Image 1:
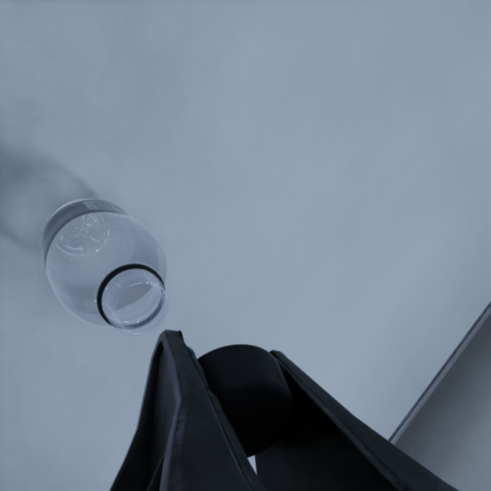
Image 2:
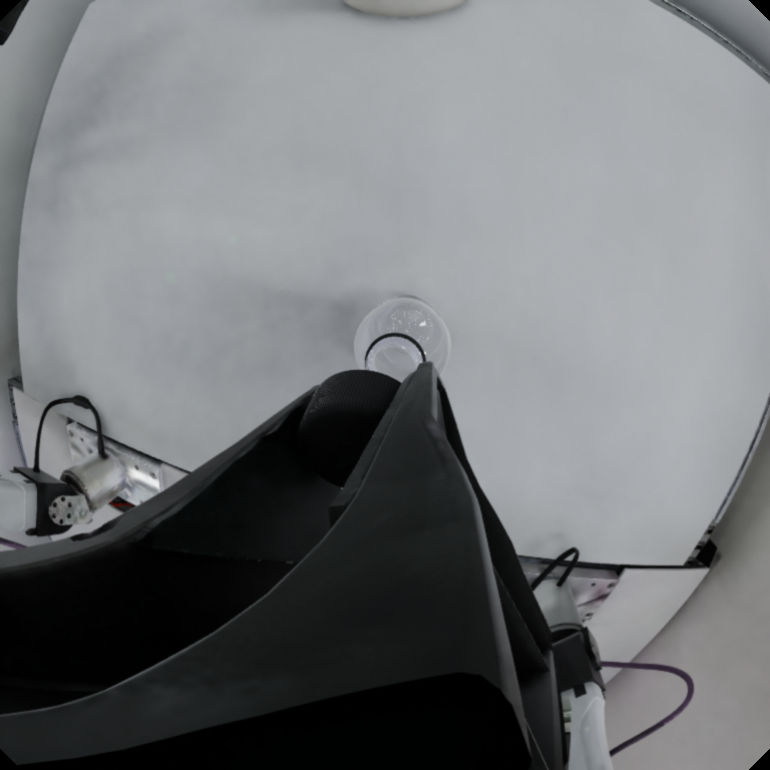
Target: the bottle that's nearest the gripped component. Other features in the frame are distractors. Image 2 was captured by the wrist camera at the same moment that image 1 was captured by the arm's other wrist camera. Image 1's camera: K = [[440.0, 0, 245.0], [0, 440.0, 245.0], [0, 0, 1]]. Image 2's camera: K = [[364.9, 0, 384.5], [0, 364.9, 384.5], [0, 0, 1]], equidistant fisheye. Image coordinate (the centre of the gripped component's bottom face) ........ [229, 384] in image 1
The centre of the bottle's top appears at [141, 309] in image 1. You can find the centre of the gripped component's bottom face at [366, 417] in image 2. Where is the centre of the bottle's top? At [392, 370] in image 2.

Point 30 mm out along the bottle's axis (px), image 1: [165, 338]
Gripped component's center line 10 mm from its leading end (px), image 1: [238, 413]
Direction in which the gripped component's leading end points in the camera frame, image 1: [-0.26, -0.48, 0.84]
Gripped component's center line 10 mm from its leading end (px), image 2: [358, 444]
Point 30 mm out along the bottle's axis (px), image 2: [385, 390]
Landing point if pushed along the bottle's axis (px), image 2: [393, 357]
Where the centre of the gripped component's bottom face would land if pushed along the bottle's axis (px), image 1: [150, 296]
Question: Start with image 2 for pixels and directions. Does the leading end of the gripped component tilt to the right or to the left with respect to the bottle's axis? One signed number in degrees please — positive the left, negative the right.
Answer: -3
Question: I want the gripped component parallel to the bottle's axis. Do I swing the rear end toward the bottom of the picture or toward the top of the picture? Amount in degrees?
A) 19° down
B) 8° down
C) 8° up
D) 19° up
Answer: D
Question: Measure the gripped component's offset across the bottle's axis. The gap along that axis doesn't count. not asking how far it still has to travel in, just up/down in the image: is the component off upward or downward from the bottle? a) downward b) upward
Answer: b
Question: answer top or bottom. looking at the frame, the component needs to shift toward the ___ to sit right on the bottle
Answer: bottom
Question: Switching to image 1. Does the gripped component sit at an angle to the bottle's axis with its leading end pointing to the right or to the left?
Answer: Right
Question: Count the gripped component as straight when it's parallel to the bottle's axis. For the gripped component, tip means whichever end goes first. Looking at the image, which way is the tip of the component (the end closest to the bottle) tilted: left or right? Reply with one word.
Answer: right
